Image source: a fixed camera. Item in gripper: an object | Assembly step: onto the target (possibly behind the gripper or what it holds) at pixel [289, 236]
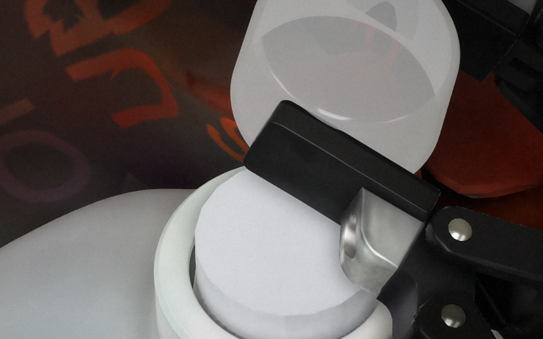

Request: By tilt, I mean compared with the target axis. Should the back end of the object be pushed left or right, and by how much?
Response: Left, 8.8°
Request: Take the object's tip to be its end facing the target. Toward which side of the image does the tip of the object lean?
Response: Left
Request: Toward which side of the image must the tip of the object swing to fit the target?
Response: Right
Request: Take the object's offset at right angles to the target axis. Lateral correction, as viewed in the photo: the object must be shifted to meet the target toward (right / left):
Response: Left
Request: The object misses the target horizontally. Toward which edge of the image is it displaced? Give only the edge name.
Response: right
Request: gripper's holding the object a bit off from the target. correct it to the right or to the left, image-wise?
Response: to the left
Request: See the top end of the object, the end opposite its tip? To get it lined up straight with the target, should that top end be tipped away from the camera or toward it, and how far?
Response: Away from the camera, 4.9 degrees.
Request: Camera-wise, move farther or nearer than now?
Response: Nearer
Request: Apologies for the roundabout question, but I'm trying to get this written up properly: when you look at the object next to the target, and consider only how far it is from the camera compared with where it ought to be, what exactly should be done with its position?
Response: Move it closer to the camera
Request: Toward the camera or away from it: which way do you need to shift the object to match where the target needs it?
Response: Toward
